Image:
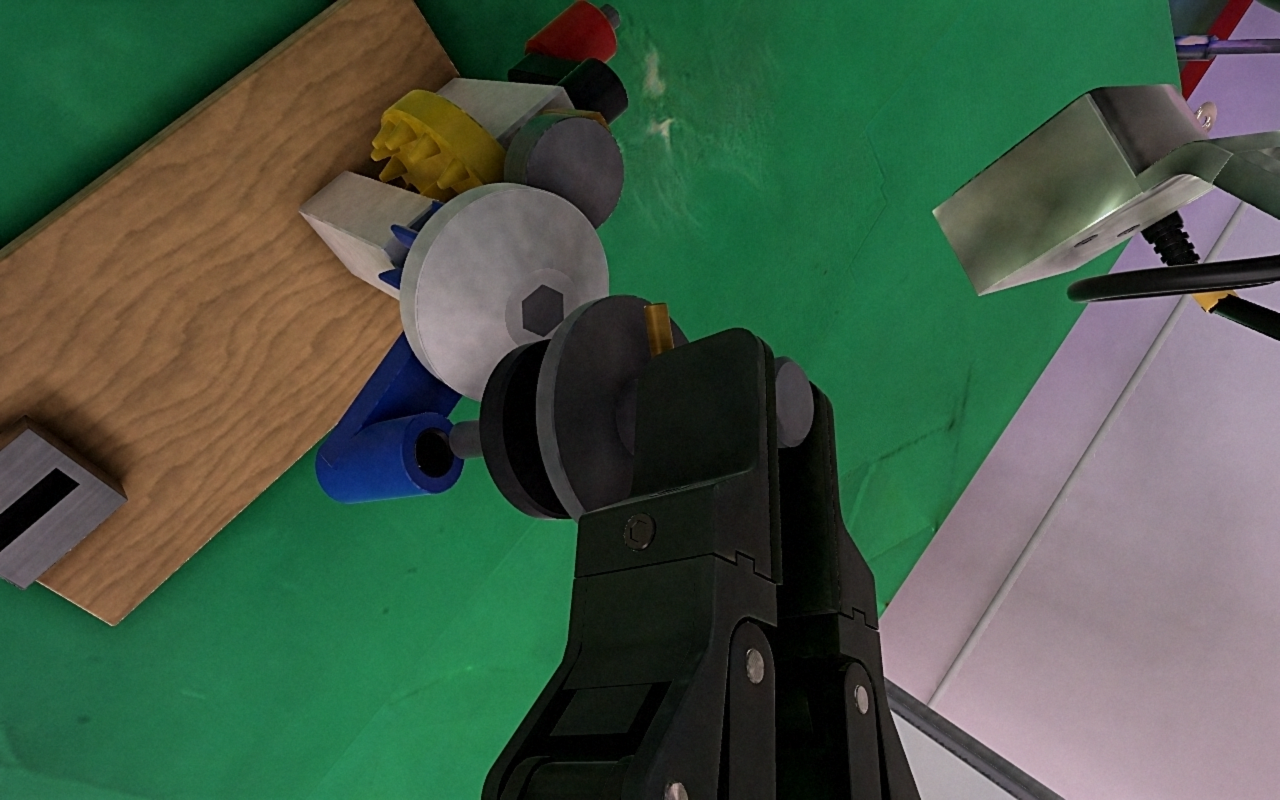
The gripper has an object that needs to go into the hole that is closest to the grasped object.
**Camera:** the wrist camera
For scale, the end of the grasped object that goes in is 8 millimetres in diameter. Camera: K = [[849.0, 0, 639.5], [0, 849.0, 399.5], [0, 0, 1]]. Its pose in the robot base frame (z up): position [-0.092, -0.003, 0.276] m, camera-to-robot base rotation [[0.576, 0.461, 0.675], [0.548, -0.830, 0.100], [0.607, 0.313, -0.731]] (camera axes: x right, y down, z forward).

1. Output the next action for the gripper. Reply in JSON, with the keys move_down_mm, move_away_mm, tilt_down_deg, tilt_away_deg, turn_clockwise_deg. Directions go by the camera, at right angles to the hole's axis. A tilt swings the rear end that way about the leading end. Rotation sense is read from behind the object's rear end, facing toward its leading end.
{"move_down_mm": 1.7, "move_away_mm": -5.1, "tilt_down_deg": -1, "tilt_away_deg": 2, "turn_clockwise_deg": 0}
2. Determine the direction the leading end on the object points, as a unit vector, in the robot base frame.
[0.03, -0.45, -0.89]
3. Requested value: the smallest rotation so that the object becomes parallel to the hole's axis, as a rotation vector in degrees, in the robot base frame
[-2, 1, -1]
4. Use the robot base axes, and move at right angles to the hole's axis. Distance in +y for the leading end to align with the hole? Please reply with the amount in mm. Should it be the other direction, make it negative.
-3.6
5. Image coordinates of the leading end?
x=461, y=440
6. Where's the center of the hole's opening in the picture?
x=434, y=452
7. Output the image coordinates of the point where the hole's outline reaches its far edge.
x=450, y=450
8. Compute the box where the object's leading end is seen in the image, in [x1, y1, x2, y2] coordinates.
[446, 421, 476, 459]
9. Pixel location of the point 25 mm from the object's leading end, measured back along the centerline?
x=545, y=430
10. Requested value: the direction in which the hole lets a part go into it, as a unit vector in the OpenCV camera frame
[-0.79, 0.12, 0.60]
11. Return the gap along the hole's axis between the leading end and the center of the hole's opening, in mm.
3.1 mm
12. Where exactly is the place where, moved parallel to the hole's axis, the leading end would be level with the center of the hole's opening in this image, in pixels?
x=451, y=441
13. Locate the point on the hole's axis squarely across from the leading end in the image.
x=444, y=451
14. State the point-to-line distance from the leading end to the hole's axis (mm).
5.3 mm
